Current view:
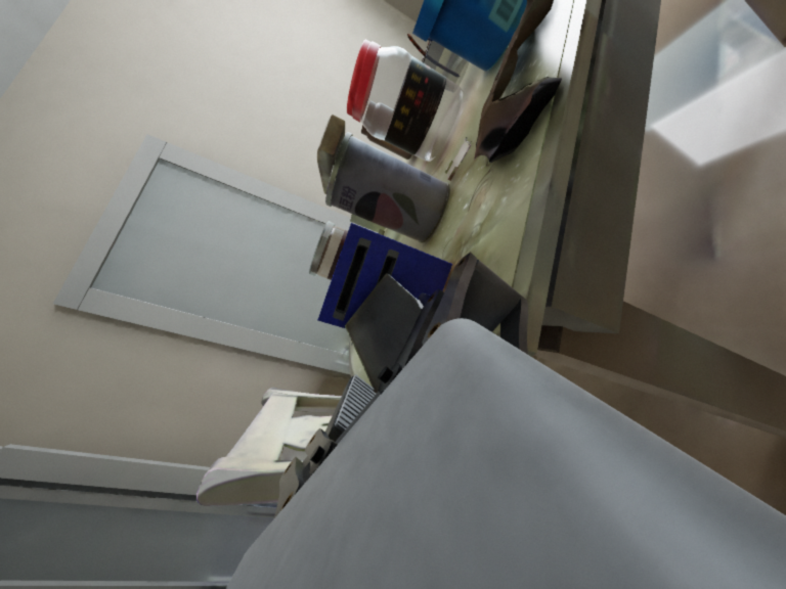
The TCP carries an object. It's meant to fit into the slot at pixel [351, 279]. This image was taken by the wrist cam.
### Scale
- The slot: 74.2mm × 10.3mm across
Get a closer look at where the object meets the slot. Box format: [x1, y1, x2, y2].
[260, 230, 440, 410]
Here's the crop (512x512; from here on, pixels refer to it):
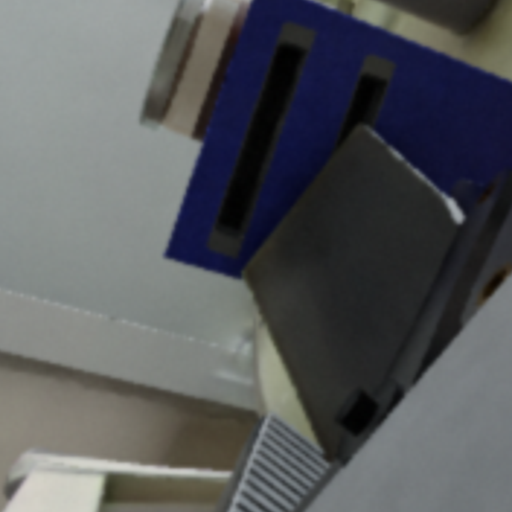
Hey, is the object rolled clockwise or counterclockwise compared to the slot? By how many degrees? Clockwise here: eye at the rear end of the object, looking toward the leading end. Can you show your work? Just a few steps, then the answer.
Across its leading end, its midline runs from x=246, y=275 to x=364, y=125
Matched to the slot, that would run from x=269, y=283 to x=342, y=113
So it's rolled about 16° clockwise
So: clockwise, 16 degrees
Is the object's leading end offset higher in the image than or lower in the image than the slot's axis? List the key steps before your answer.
Leading end at x=304, y=201, slot at x=260, y=140
Gap along the axis ≈ 8.3 mm
Pushed straight in, it lands at x=302, y=198
Its miss has a component of 58.3 px down in the image
Scale that way ≈ 2.68 px/mm
Offset = 58.3 / 2.68 = 21.8 mm
So: lower
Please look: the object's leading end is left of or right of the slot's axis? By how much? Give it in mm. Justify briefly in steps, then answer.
Leading end at x=304, y=201, slot at x=260, y=140
Gap along the axis ≈ 8.3 mm
Pushed straight in, it lands at x=302, y=198
Its miss has a component of 40.4 px right
Scale that way ≈ 2.71 px/mm
Offset = 40.4 / 2.71 = 14.9 mm
So: right, 14.9 mm
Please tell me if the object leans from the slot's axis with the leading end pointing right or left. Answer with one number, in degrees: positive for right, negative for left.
-11
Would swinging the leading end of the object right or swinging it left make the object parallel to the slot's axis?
right
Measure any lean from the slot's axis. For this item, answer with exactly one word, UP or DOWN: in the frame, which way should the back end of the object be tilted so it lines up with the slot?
UP
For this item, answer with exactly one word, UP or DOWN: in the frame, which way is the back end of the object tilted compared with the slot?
DOWN
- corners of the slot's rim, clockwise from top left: x=280, y=39, x=307, y=49, x=240, y=239, x=213, y=231
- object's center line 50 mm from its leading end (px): x=356, y=273
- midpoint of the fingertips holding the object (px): x=389, y=327
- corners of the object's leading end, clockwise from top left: x=358, y=120, x=371, y=130, x=253, y=279, x=239, y=272
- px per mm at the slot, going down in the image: 2.7
